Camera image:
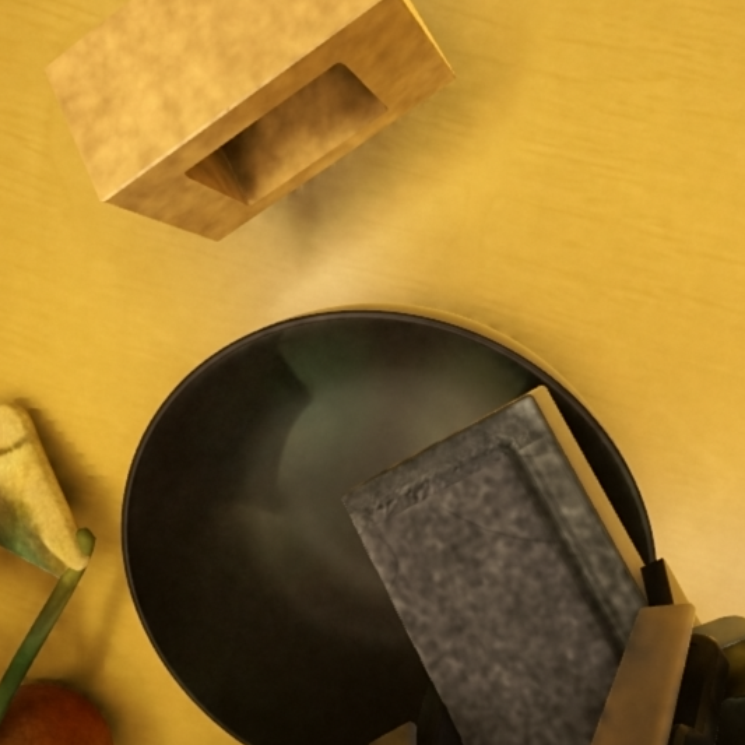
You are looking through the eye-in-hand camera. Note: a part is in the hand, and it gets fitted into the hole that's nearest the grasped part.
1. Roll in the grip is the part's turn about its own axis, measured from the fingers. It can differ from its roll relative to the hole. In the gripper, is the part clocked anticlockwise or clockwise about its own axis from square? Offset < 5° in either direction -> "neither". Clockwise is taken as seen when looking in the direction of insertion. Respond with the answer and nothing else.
neither

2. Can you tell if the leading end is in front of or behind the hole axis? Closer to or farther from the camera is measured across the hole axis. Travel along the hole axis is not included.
in front

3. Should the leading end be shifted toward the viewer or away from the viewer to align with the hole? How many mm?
away, 6.0 mm

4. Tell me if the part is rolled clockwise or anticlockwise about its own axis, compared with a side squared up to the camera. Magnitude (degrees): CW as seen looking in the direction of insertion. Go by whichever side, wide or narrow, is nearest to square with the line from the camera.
anticlockwise, 15°

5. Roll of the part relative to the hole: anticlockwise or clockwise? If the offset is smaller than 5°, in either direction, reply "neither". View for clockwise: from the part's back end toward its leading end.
neither

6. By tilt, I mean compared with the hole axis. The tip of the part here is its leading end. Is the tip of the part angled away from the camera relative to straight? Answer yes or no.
no

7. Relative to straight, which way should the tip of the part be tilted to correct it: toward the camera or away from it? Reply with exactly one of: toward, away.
away

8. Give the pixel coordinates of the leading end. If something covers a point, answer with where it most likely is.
(446, 437)

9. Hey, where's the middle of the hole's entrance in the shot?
(290, 140)

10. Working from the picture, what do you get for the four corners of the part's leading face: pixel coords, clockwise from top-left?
(336, 497), (379, 472), (544, 383), (529, 393)

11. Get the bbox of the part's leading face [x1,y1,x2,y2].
[336, 383, 544, 497]

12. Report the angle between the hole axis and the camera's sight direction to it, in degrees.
59°

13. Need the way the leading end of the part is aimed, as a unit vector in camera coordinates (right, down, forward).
[-0.47, -0.87, 0.14]

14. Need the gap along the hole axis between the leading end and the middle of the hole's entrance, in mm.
93.3 mm

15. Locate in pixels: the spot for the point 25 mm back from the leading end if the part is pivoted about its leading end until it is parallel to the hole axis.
(496, 534)

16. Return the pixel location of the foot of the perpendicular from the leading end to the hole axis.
(445, 440)

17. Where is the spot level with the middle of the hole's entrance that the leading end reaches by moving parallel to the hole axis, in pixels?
(286, 129)
